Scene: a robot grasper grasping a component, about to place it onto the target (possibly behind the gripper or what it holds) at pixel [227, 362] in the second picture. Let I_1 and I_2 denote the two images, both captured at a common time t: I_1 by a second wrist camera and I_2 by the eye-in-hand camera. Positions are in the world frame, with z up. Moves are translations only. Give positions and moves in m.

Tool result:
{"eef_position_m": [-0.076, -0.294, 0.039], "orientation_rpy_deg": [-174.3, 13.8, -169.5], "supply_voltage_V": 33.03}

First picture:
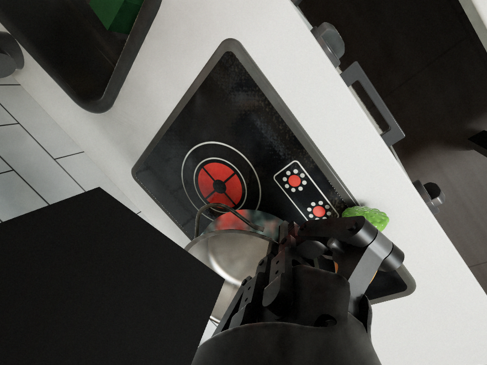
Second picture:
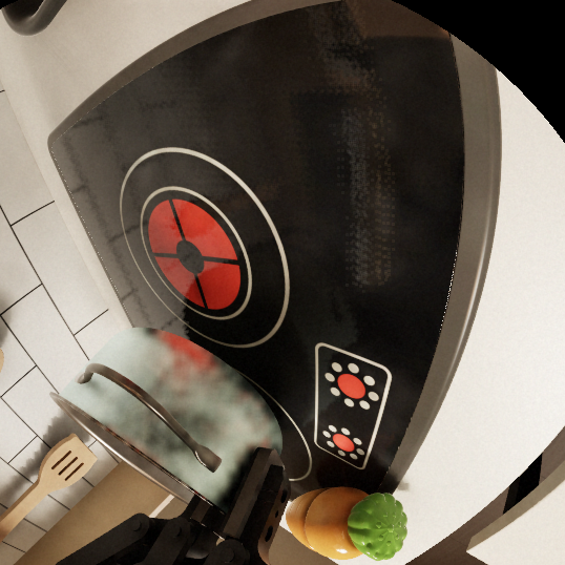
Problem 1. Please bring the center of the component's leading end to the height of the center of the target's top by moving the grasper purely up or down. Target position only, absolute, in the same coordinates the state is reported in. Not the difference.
[-0.076, -0.294, 0.025]
